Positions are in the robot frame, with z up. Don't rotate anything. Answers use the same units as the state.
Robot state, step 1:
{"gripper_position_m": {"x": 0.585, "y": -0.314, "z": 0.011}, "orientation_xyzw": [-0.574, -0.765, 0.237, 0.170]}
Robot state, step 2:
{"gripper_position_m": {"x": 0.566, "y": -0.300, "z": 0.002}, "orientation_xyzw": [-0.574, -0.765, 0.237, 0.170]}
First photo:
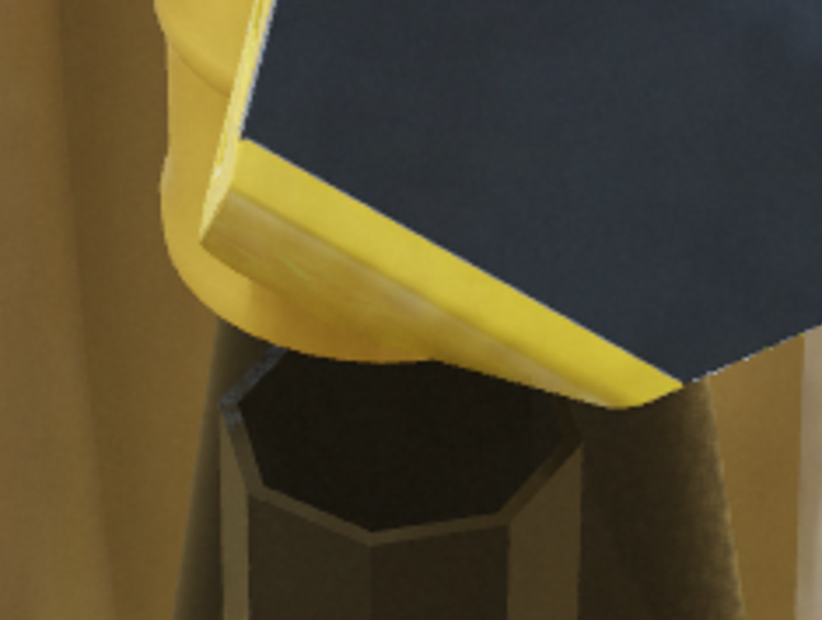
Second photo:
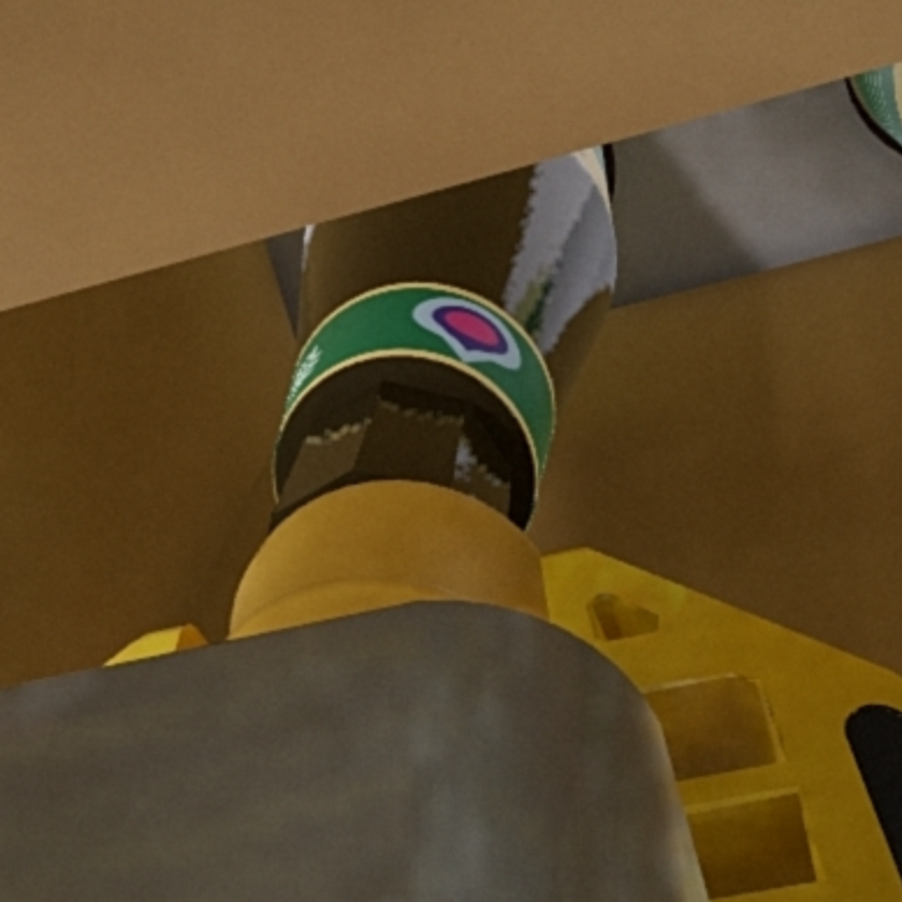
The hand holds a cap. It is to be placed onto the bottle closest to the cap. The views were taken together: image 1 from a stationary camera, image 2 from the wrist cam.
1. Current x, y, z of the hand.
{"x": 0.566, "y": -0.300, "z": 0.002}
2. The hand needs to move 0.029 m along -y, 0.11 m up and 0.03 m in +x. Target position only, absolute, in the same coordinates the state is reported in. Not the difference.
{"x": 0.596, "y": -0.329, "z": 0.112}
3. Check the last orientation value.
[-0.574, -0.765, 0.237, 0.170]
